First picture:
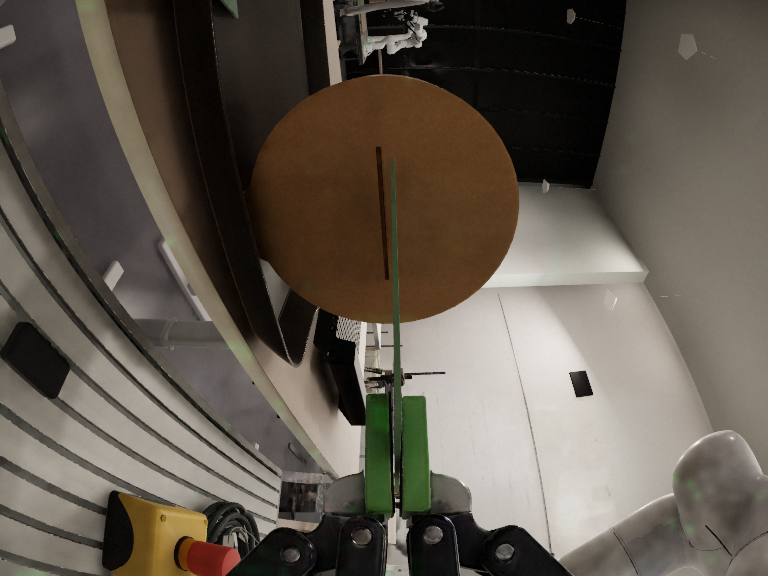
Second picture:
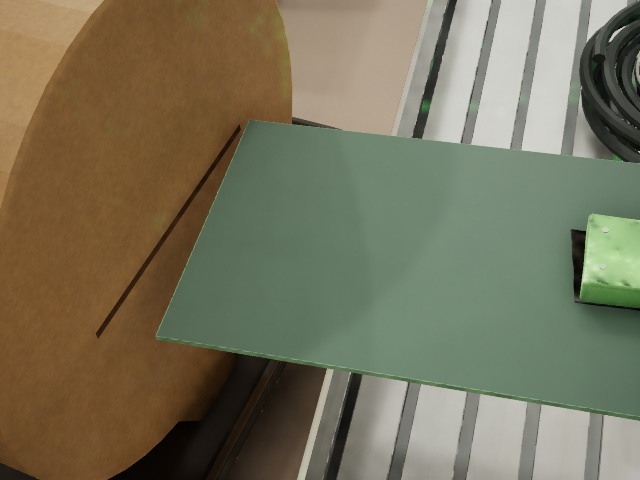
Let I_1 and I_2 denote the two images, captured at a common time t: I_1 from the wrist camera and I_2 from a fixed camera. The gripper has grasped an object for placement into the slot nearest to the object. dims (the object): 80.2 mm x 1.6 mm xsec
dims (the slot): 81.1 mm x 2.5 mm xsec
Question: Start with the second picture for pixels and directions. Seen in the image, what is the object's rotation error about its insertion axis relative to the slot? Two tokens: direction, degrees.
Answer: clockwise 2.0
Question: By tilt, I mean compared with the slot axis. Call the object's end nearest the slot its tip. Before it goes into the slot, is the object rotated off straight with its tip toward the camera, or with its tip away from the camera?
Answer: It's rotated with its tip toward the camera.
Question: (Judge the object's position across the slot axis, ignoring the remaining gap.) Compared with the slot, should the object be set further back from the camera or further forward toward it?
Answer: Further back
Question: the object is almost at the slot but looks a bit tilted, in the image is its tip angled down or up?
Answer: its tip is angled down.
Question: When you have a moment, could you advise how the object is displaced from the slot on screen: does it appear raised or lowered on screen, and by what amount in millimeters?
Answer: Raised, 3.6 mm
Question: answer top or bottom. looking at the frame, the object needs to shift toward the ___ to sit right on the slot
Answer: bottom
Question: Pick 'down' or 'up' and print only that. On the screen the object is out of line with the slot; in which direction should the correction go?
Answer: down
